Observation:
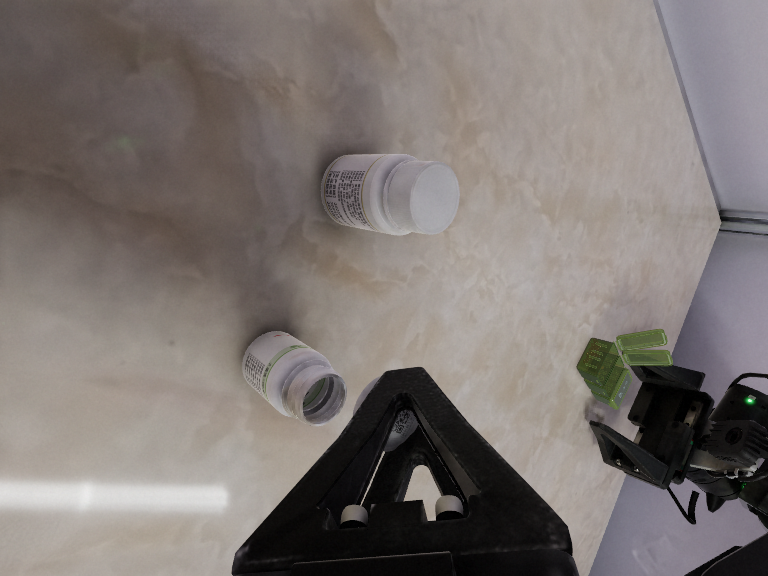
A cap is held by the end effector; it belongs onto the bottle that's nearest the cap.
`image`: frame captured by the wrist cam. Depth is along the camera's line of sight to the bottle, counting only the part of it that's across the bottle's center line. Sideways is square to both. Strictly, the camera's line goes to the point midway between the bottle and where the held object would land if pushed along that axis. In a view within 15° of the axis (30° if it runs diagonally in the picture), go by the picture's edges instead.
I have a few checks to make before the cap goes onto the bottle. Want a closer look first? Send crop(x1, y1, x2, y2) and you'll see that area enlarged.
crop(250, 300, 420, 470)
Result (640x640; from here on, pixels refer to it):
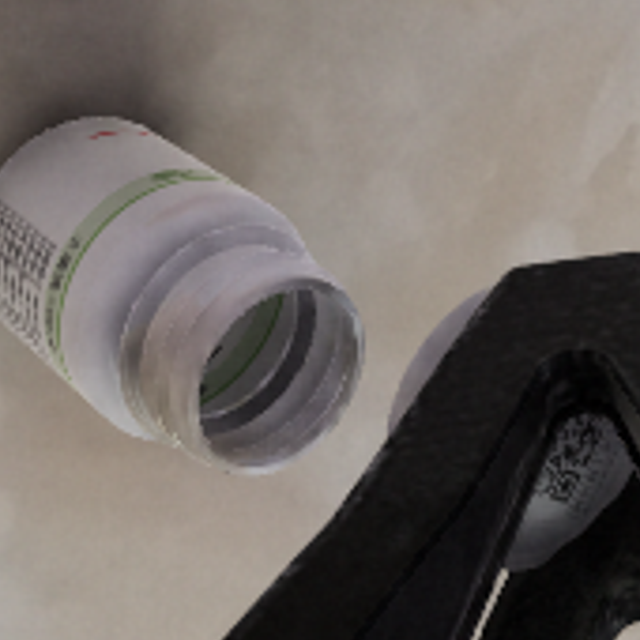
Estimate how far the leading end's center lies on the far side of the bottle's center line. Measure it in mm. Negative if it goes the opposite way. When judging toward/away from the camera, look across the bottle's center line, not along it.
+8
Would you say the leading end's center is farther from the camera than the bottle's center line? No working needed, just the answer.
yes
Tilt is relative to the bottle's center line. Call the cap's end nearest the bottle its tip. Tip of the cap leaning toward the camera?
Yes
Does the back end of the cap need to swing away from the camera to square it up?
No
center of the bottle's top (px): [280, 379]
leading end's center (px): [485, 398]
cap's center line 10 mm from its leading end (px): [554, 444]
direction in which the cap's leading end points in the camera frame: [-0.67, -0.26, 0.70]
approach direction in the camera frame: [-0.64, -0.22, 0.74]
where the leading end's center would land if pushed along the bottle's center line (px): [378, 326]
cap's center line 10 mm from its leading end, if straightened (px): [551, 441]
